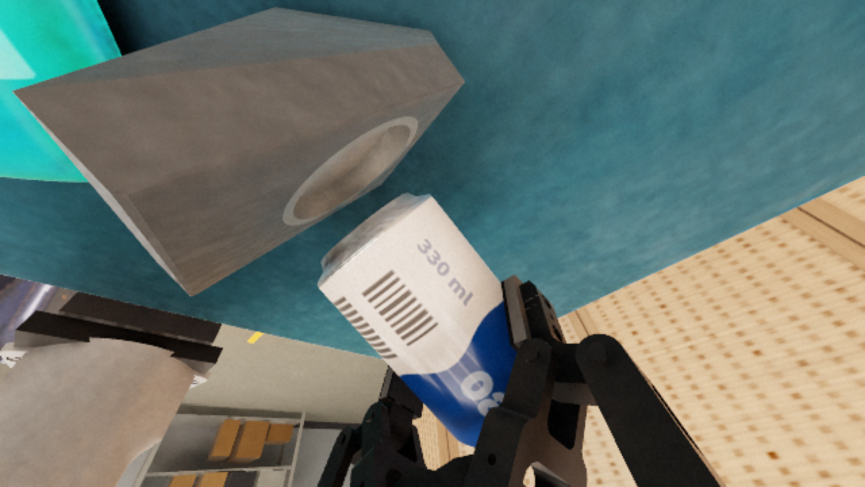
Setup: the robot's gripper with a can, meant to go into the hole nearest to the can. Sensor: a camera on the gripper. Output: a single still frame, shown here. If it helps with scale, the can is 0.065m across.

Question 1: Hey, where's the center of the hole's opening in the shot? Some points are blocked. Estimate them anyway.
x=356, y=175

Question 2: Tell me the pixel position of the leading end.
x=366, y=226

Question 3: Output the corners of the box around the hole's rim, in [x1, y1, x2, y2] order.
[293, 125, 410, 219]

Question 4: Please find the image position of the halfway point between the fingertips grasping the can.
x=461, y=320

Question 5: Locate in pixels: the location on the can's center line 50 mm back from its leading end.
x=433, y=306

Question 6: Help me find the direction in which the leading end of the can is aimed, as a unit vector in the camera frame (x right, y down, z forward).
[-0.63, -0.77, -0.12]

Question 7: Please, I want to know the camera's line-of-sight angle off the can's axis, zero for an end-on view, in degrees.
85 degrees

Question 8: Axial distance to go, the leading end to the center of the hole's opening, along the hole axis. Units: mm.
22 mm

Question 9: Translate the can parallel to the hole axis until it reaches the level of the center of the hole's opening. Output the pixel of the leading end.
x=334, y=188

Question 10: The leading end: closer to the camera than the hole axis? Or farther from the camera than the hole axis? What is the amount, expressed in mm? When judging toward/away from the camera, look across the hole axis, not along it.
Can't tell exactly from this view: somewhere between 13 mm closer and 2 mm closer. A closer look or another angle would help.

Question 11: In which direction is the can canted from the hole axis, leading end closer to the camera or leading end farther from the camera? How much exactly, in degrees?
0 degrees
